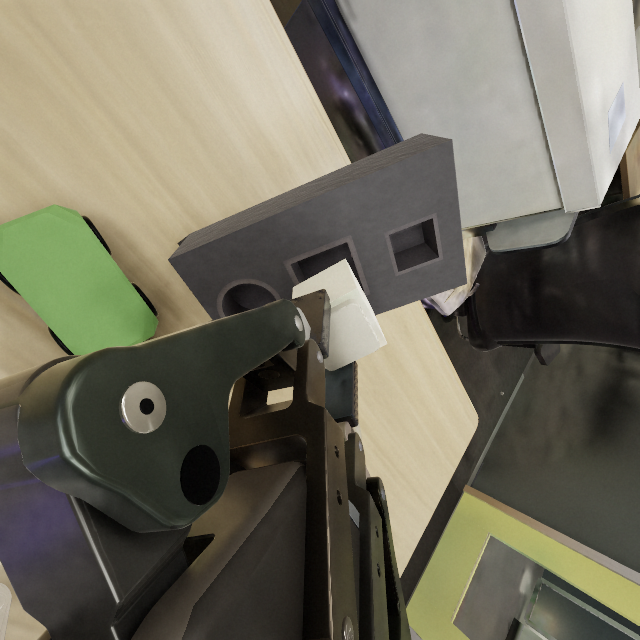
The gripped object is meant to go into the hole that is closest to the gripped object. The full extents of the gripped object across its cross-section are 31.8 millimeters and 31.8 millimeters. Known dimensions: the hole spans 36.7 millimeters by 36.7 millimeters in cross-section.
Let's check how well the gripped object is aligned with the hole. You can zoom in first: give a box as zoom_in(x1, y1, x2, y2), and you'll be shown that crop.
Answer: zoom_in(200, 200, 420, 420)
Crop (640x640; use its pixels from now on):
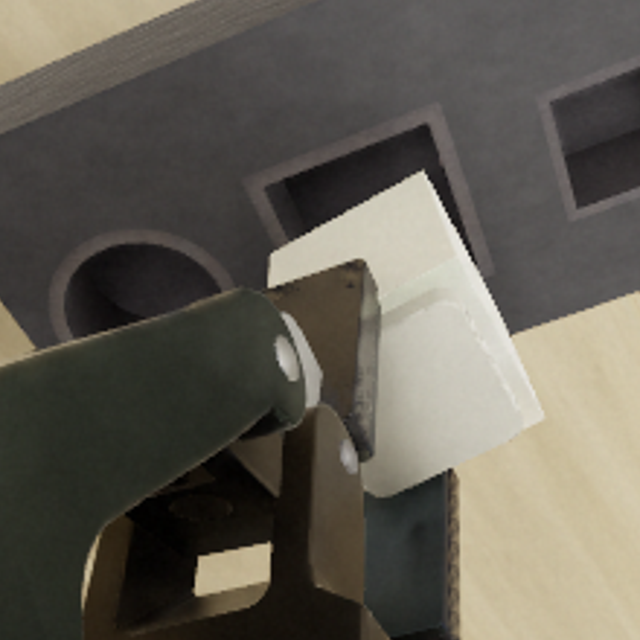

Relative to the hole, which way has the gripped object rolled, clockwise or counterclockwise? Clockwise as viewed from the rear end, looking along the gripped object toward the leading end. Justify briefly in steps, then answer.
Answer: Across its leading end, its midline runs from (313, 319) to (461, 241)
Matched to the hole, that would run from (308, 310) to (465, 251)
So it's rolled about 8° counterclockwise
So: Counterclockwise

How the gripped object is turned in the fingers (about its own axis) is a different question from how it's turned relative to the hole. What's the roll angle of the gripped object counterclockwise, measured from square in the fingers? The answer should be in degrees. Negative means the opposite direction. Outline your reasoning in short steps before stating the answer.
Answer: Across its leading end, its midline runs from (313, 319) to (461, 241)
Square in the fingers, that would run from (308, 312) to (465, 249)
So it's rolled about 7° counterclockwise
So: 7

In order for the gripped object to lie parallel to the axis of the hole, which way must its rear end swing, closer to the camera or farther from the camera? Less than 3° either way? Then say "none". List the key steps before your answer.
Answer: If it were straight, the gripped object would be seen about 31° from end-on
It's seen about 26° from end-on
Its rear end leans 31 - 26 = 5° closer to the camera, so its leading end points farther from the camera
So: Farther

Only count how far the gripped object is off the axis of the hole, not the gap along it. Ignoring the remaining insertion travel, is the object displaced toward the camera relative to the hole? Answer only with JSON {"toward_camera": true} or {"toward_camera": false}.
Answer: {"toward_camera": true}

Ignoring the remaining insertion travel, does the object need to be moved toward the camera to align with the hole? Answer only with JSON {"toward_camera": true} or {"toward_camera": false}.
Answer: {"toward_camera": false}

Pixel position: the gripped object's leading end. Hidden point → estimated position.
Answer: (385, 281)

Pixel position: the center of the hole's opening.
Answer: (374, 228)

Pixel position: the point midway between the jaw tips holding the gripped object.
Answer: (354, 393)

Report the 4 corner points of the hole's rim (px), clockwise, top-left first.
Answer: (262, 187), (428, 122), (478, 267), (327, 321)

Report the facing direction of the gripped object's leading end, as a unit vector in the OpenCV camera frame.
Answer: [-0.05, -0.49, 0.87]

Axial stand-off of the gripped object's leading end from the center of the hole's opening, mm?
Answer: 28.7 mm

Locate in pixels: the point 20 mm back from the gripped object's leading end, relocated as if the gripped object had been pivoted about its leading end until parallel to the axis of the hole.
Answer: (397, 341)

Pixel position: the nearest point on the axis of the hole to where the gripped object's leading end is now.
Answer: (387, 298)

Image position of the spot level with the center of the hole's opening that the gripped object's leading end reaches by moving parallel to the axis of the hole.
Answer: (372, 213)

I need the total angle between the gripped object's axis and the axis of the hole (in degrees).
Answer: 6
